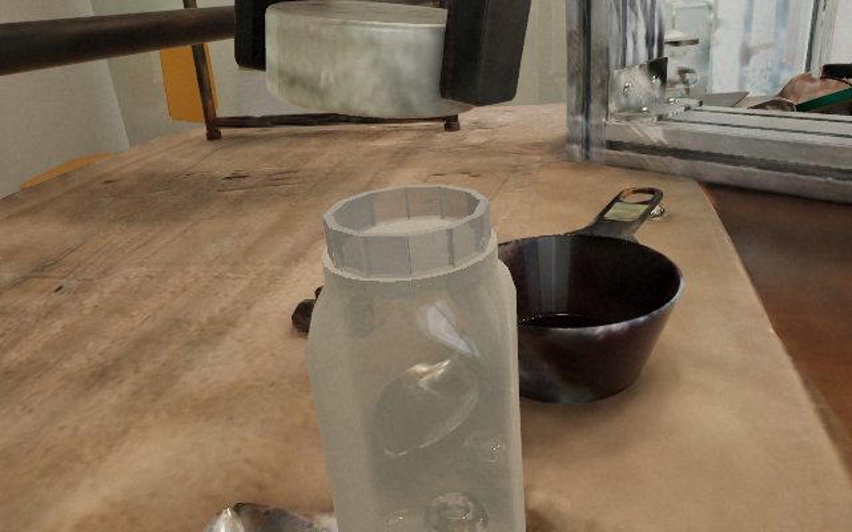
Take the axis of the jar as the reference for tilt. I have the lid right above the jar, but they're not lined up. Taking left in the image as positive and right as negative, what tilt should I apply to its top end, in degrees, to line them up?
9°
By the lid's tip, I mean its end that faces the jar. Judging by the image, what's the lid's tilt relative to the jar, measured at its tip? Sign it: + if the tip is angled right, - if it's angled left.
-9°
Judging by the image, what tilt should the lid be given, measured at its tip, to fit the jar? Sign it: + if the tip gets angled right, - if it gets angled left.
9°
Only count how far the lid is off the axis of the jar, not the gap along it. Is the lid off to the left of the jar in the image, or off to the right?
It's off to the left.
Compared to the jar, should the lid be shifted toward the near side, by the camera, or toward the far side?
Toward the far side, 2.5 mm.
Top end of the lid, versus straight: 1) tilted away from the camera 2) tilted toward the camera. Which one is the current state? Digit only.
2
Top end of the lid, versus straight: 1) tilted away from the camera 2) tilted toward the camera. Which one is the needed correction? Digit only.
1
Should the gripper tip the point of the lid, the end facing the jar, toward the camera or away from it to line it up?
Toward the camera
